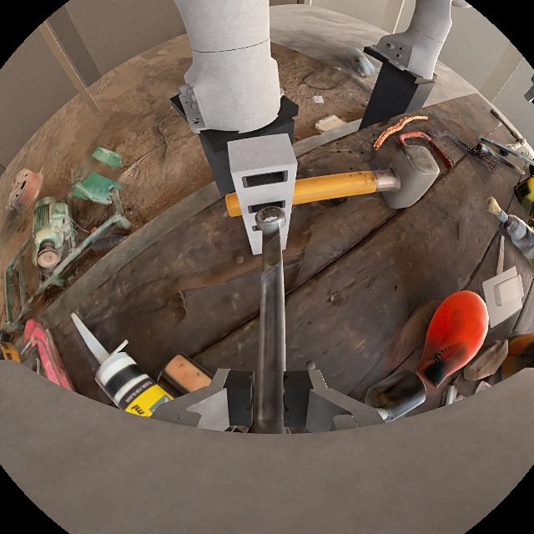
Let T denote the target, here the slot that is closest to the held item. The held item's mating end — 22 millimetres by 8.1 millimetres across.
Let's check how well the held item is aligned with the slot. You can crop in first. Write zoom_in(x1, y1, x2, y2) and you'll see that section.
zoom_in(210, 160, 340, 290)
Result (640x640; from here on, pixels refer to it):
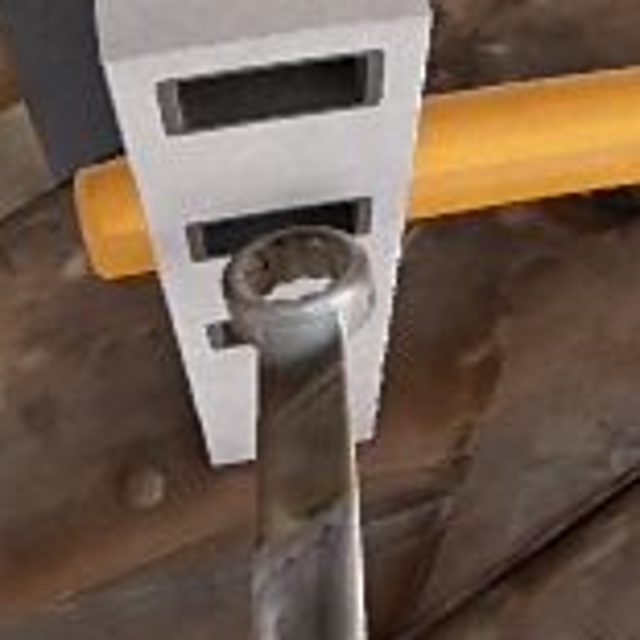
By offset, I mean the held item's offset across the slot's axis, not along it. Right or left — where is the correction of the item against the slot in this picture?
Left
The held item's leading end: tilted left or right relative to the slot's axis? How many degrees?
Right, 7°
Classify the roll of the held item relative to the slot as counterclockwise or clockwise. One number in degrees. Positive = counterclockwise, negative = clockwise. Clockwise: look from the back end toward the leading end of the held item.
9
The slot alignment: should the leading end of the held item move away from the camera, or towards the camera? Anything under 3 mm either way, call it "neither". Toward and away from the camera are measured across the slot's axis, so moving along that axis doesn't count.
neither
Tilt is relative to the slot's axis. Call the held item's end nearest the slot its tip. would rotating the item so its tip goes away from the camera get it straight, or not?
no
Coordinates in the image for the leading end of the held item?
x=296, y=246
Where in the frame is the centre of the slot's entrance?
x=280, y=229
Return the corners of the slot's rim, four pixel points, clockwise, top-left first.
x=199, y=225, x=358, y=200, x=356, y=234, x=205, y=258
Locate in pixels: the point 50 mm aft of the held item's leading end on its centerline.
x=294, y=480
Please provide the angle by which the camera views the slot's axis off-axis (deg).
60°
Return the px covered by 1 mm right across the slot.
6.4
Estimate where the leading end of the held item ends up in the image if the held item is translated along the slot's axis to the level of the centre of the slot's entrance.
x=291, y=222
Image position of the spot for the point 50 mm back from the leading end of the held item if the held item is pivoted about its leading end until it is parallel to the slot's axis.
x=358, y=558
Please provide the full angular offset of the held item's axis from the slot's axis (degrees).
28°
